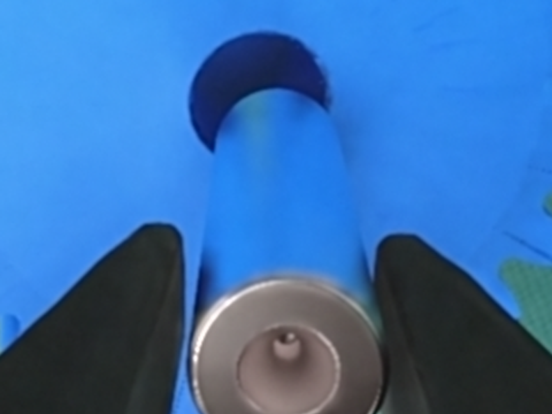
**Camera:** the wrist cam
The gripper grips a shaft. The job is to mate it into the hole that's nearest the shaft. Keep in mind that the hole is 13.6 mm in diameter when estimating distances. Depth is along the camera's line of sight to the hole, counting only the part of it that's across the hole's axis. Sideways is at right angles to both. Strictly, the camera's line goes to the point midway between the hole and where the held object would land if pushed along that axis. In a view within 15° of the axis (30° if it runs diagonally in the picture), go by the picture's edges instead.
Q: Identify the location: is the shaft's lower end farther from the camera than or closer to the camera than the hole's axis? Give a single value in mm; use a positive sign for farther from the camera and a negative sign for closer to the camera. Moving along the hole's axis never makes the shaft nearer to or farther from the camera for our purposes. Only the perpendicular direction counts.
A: 3.2
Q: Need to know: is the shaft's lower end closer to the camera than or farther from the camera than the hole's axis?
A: Farther
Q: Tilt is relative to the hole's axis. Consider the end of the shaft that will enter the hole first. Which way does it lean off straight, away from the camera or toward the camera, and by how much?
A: Away from the camera, 12.2°
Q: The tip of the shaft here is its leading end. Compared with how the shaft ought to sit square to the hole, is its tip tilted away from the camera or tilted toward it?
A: Away from the camera
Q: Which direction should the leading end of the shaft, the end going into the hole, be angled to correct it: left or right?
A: left
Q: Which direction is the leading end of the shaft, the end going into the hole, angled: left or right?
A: right
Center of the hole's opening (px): (260, 100)
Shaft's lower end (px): (277, 148)
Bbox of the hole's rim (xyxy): [193, 36, 326, 162]
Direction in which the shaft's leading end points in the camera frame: [0.03, -0.17, 0.99]
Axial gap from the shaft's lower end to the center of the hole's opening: 4.9 mm
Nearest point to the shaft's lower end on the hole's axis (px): (269, 118)
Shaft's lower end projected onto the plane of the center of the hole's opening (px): (267, 128)
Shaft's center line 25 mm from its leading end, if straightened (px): (339, 273)
